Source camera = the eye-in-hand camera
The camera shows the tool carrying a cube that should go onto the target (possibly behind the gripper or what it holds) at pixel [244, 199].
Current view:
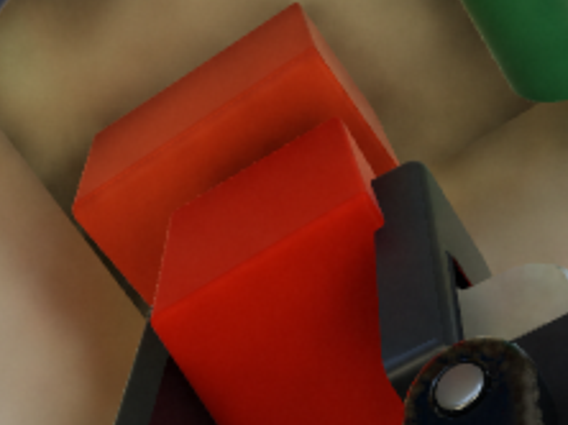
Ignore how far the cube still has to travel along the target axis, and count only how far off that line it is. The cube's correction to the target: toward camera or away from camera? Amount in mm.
Toward camera, 3.3 mm.
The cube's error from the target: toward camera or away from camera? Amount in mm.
Away from camera, 3.3 mm.
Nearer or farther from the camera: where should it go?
nearer
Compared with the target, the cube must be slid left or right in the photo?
Left
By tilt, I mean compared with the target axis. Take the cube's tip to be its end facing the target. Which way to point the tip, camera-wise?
Toward the camera.
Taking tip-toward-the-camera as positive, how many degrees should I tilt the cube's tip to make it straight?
6 degrees
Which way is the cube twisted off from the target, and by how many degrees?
Clockwise, 4°
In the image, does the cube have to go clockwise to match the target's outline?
No.
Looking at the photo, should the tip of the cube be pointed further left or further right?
It should be pointed further left.
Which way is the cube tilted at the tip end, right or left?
Right
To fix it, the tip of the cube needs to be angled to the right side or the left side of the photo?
It needs to be angled to the left side.
